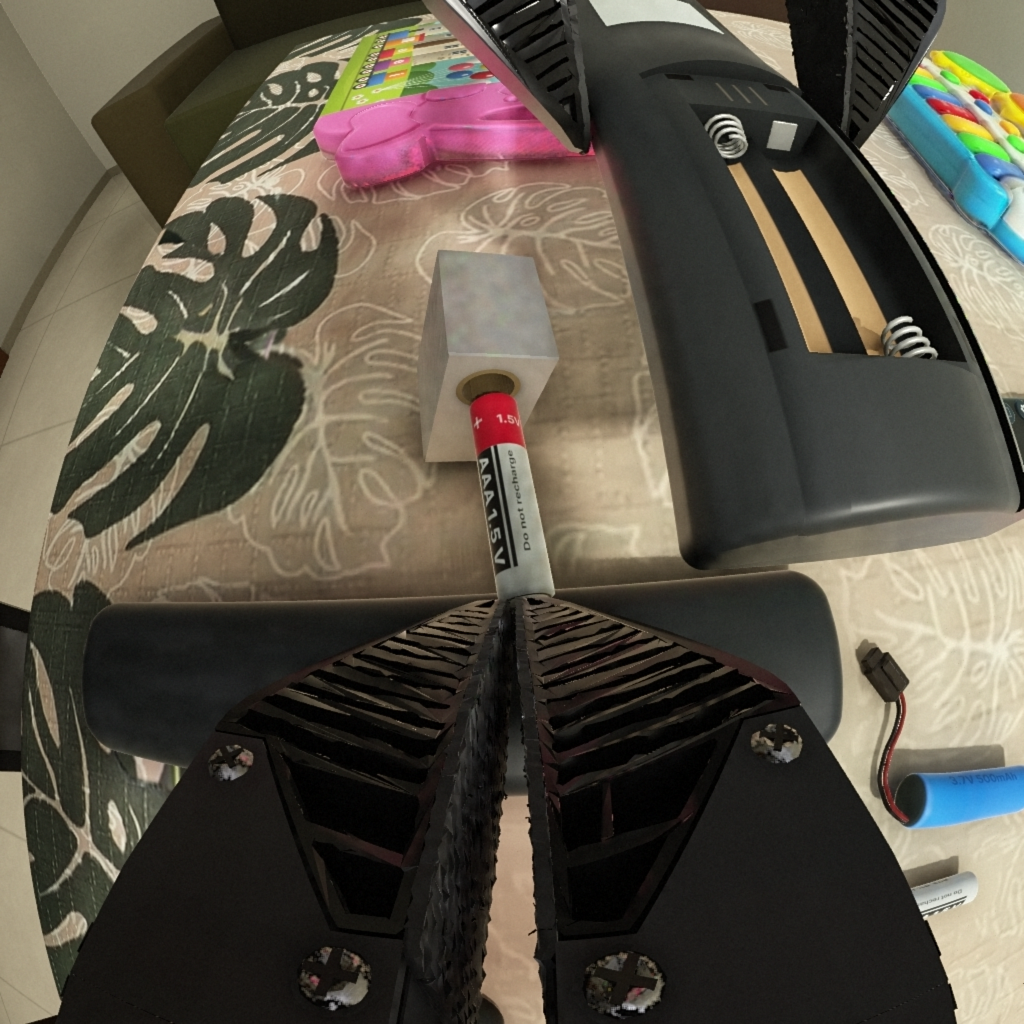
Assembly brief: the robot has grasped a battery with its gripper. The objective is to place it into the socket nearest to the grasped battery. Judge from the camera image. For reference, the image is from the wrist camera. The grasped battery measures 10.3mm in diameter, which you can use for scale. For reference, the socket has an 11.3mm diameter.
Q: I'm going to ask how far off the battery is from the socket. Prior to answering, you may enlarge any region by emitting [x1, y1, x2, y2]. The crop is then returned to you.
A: [360, 280, 620, 540]
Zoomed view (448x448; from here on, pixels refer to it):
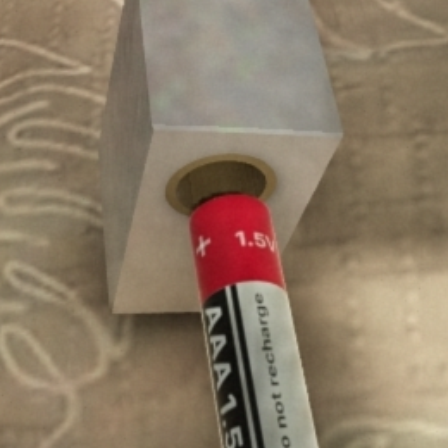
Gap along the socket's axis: 1.8 mm
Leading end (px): (227, 210)

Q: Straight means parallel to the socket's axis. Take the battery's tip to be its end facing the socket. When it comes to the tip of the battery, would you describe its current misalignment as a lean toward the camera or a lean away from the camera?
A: Away

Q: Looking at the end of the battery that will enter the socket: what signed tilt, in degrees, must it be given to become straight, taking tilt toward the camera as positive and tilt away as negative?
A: 4°
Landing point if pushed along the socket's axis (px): (225, 198)
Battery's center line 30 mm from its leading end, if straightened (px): (262, 435)

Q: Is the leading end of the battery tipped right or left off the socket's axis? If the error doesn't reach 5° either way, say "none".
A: none

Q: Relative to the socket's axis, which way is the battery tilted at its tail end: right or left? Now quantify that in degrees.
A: Right, 1°
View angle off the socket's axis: 55°
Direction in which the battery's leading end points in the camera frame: [-0.16, -0.90, 0.41]
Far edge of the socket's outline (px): (224, 212)
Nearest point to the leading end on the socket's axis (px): (222, 200)
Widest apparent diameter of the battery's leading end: 80 px
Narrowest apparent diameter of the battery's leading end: 47 px
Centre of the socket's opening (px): (221, 188)
